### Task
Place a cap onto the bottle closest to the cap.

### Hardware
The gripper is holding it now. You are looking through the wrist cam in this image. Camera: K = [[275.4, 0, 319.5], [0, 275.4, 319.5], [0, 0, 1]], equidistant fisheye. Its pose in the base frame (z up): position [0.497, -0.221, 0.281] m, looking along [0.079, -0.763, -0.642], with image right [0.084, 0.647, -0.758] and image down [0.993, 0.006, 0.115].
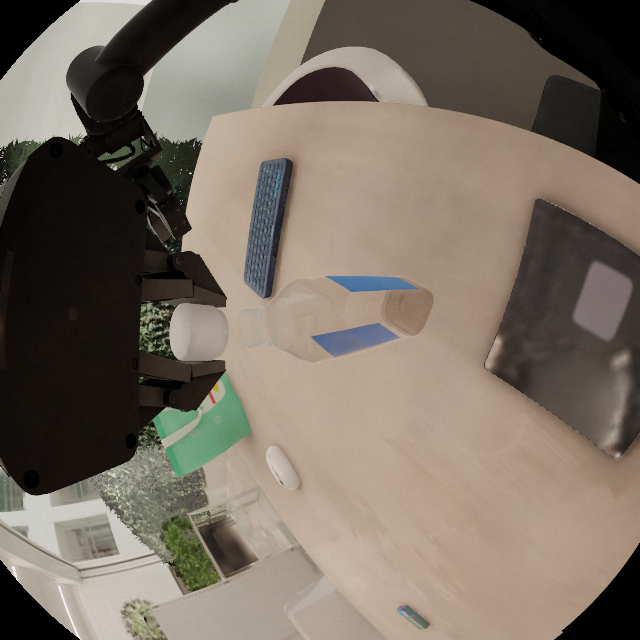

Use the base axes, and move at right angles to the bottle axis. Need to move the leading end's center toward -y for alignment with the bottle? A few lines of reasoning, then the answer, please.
Move toward the bottom of the picture ≈ -0.3 mm, along [1.00, 0.09, 0.00]
Move further from the camera ≈ 8.0 mm, along [0.09, -1.00, 0.00]
y: -0.3 × 0.09 + 8.0 × -1.0 = -8.0 mm
So: Yes
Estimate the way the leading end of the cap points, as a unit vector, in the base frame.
[0.18, -0.22, -0.96]
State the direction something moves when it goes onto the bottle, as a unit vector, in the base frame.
[0.00, 0.00, -1.00]
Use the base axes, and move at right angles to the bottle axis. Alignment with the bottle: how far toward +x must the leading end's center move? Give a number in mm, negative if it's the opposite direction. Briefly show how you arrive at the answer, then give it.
Move toward the bottom of the picture ≈ -0.3 mm, along [1.00, 0.09, 0.00]
Move further from the camera ≈ 8.0 mm, along [0.09, -1.00, 0.00]
x: -0.3 × 1.0 + 8.0 × 0.09 = 0.4 mm
So: 0.4
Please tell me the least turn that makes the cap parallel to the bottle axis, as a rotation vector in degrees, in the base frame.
[13, 11, 0]
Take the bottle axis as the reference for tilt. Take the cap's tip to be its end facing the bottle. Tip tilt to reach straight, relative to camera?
14° toward the camera.
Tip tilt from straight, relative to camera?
14° away from the camera.
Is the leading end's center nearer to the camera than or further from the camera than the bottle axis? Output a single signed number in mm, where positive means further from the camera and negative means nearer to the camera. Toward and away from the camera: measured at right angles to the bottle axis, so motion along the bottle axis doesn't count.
-8.0
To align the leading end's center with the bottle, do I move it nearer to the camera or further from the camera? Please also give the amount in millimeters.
8.0 mm further
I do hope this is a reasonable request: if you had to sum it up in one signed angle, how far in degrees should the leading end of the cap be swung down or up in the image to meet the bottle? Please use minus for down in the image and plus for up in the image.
+9°
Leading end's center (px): (215, 333)
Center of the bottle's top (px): (246, 328)
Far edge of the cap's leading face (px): (204, 334)
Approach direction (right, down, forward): [0.76, -0.12, 0.64]
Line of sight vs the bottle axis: 65 degrees
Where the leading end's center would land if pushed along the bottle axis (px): (251, 328)
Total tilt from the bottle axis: 17 degrees
